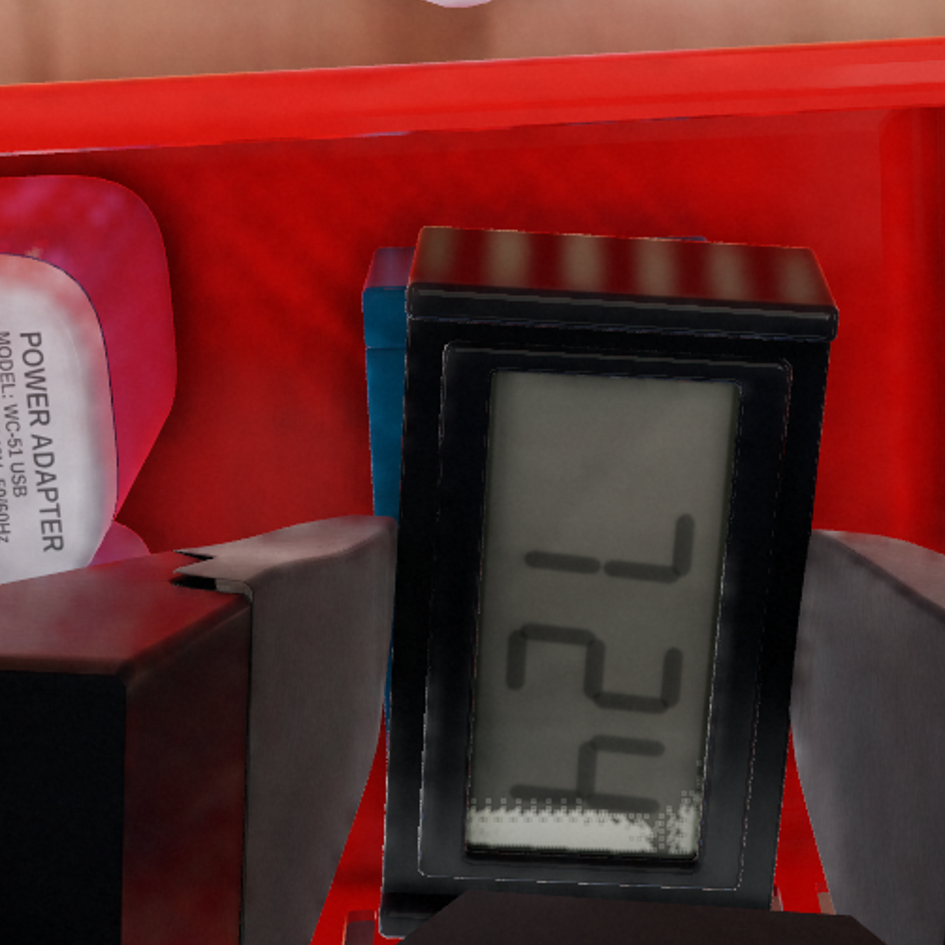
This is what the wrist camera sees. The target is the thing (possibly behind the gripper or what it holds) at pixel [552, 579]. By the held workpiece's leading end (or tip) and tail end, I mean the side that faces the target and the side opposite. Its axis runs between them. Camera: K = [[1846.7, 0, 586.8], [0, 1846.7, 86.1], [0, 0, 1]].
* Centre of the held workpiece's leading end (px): (595, 548)
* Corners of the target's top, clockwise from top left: (357, 287), (724, 274), (733, 851), (389, 867)
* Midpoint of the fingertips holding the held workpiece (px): (598, 565)
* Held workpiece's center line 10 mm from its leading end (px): (597, 608)
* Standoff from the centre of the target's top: 12 mm
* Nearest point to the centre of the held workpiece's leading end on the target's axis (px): (553, 639)
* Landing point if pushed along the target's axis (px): (590, 493)

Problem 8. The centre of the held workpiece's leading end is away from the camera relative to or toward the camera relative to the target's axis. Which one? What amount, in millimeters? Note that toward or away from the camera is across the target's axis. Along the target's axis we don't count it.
Toward, 8 mm

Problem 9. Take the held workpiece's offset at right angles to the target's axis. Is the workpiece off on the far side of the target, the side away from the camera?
No

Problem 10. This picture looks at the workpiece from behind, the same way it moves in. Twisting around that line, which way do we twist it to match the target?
Counterclockwise.

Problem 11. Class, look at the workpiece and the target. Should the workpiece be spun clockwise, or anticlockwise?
anticlockwise

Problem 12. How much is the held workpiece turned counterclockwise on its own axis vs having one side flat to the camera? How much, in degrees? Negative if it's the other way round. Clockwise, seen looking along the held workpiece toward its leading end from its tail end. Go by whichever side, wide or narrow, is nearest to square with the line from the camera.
-6

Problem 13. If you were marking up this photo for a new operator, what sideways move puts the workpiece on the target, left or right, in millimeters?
Left, 4 mm

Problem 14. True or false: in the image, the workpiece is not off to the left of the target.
True

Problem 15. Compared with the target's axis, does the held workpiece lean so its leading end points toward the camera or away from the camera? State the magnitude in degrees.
Toward, 3°

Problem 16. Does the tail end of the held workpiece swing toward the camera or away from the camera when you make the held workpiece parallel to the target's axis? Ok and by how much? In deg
Toward, 3°
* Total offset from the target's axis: 9 mm
